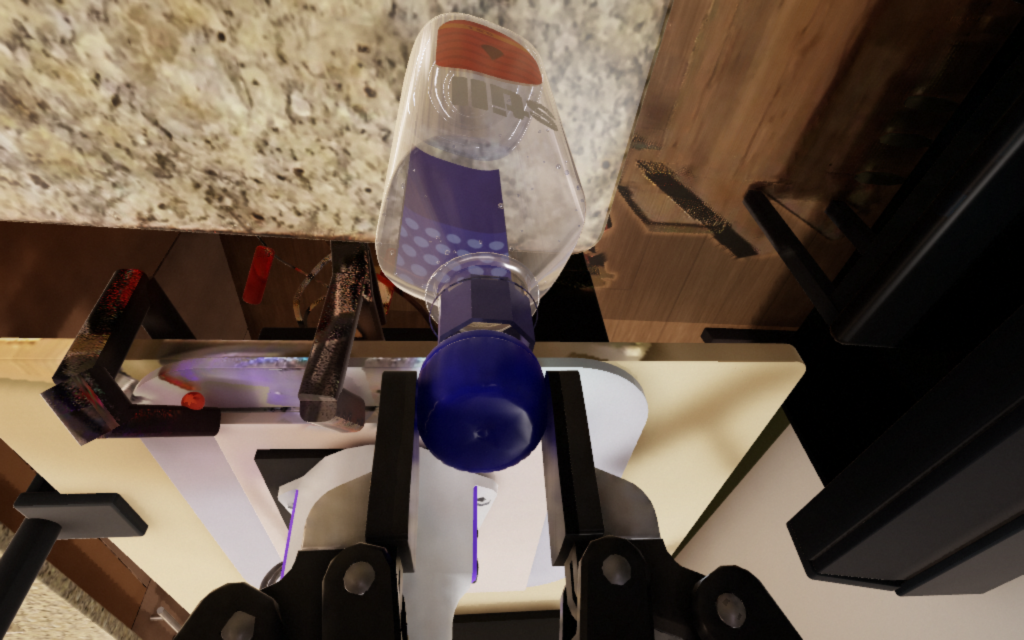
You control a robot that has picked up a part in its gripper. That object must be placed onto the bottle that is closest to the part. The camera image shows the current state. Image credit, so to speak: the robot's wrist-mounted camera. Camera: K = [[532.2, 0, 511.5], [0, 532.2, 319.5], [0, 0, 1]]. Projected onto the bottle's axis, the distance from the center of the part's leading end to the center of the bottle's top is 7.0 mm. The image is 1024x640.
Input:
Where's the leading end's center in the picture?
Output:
(480, 378)
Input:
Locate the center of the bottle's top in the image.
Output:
(485, 352)
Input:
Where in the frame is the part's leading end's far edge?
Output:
(483, 424)
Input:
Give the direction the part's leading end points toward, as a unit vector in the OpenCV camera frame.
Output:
[-0.09, -0.51, 0.86]
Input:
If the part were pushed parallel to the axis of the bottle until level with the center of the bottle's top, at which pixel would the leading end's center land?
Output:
(479, 357)
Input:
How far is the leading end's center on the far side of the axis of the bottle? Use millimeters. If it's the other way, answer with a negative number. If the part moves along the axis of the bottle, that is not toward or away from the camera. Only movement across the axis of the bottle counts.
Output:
2
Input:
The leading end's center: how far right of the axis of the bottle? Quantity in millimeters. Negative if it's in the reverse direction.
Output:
-2
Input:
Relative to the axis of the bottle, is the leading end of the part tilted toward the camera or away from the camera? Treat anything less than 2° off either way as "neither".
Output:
Away
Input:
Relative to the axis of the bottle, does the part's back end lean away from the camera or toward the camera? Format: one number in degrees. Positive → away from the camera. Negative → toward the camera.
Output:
-14
